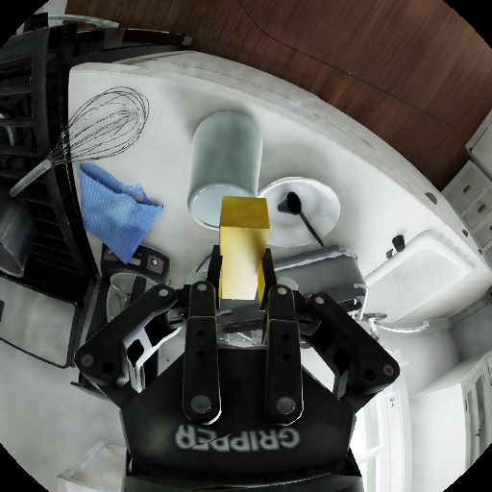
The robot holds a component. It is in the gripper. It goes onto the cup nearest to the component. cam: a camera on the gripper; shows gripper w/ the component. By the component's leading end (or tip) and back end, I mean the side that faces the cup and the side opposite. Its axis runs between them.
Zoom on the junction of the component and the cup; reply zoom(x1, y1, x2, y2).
zoom(160, 130, 340, 310)
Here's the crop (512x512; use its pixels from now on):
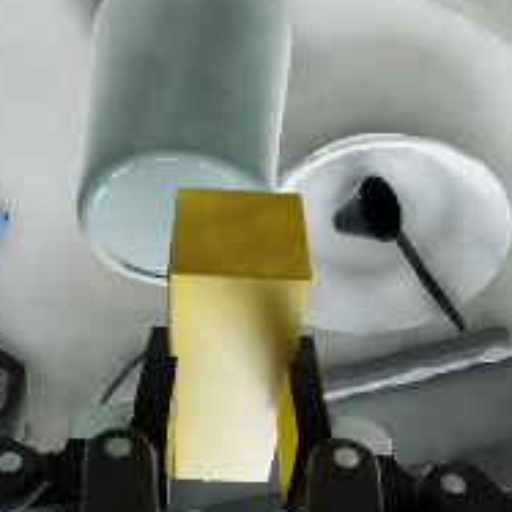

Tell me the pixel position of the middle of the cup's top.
[173, 222]

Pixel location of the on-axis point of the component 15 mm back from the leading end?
[228, 361]

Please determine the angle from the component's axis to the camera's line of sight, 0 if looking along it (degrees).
47.6

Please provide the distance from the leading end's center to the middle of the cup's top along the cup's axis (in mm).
32.3

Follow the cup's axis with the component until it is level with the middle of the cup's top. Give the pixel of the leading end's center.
[229, 232]

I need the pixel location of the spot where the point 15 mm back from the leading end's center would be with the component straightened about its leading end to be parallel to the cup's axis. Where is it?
[229, 363]

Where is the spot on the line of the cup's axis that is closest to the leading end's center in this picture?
[166, 306]

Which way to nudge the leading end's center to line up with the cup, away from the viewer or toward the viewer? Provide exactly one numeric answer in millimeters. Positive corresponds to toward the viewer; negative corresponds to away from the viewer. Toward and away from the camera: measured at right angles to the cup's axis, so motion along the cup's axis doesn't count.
+2.9

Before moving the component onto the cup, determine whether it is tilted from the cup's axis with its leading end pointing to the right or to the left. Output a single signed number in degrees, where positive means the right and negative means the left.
+0.7

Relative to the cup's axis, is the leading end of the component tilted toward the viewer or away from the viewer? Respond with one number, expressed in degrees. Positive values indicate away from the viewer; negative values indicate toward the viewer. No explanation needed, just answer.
+2.7

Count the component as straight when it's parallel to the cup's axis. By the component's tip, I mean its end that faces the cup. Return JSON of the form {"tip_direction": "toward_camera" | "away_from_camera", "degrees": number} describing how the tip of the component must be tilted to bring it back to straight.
{"tip_direction": "toward_camera", "degrees": 2.7}
